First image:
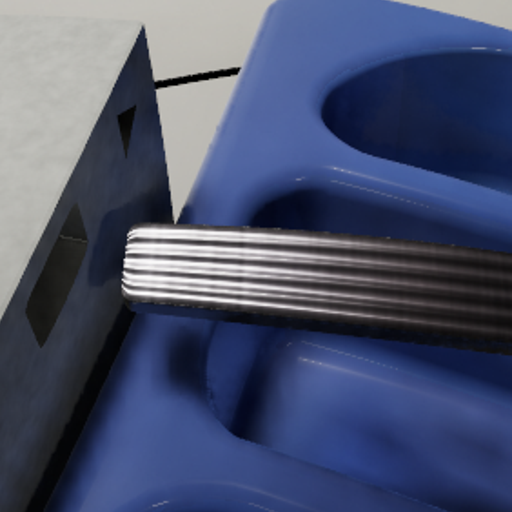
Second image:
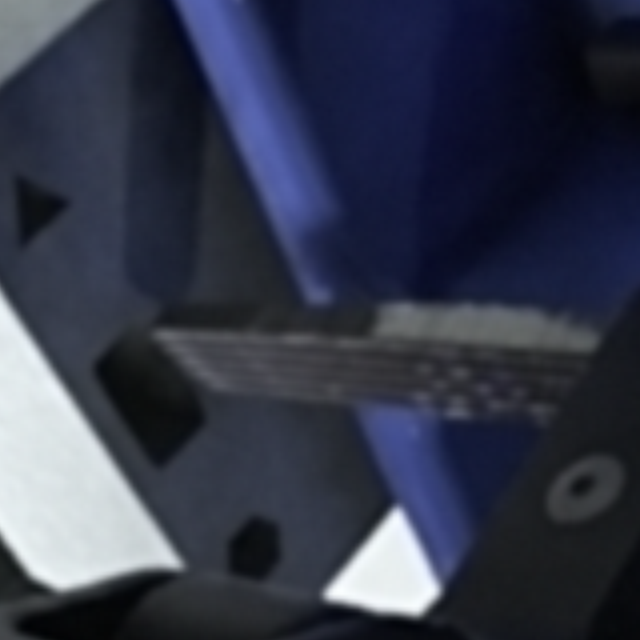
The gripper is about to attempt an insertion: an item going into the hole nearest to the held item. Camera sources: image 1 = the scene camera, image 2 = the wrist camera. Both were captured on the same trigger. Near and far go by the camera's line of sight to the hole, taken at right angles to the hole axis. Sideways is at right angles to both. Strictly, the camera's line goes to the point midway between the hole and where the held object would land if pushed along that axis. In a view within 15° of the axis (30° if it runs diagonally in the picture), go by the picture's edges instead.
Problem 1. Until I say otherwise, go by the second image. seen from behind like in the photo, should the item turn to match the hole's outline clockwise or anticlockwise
clockwise
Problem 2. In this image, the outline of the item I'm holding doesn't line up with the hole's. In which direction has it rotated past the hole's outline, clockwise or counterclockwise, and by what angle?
Counterclockwise, 10°.
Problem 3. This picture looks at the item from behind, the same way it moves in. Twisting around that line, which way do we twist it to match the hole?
Clockwise.
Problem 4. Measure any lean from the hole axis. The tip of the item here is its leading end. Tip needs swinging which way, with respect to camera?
Toward the camera.
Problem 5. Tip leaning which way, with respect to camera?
Away from the camera.
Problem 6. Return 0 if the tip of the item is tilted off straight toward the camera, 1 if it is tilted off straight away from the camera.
1
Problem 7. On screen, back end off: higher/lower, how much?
Higher, 5°
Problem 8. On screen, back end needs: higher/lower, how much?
Lower, 5°
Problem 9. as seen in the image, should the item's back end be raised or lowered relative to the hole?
it should be lowered.
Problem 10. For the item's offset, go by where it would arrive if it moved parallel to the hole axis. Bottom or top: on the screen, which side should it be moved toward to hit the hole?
bottom
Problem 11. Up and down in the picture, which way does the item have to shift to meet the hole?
Down
